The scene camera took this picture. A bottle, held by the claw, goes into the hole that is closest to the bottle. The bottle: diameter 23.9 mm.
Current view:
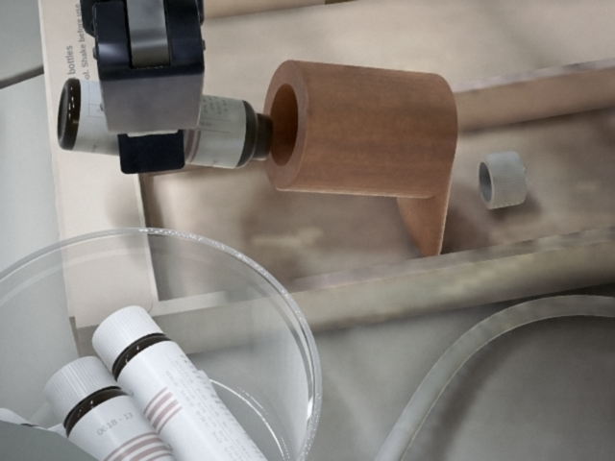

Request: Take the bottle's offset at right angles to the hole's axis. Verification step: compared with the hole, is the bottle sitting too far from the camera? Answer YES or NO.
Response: NO

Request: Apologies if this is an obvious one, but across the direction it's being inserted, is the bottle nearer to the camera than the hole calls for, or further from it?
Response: nearer

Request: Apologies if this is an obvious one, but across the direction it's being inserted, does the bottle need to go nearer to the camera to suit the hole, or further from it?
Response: further

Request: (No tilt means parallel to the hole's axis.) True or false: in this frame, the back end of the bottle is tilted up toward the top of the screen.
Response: True

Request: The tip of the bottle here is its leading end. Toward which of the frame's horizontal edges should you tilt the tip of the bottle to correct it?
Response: Toward the top edge

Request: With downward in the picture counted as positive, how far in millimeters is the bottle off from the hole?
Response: +4.7 mm

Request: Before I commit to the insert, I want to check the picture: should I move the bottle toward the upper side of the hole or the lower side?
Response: Move it toward the upper side in the picture.

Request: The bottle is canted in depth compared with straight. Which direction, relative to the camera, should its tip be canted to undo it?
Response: Away from the camera

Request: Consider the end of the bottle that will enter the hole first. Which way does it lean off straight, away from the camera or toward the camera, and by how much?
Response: Toward the camera, 2°

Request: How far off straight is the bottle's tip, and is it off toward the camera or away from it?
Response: 2°, toward the camera
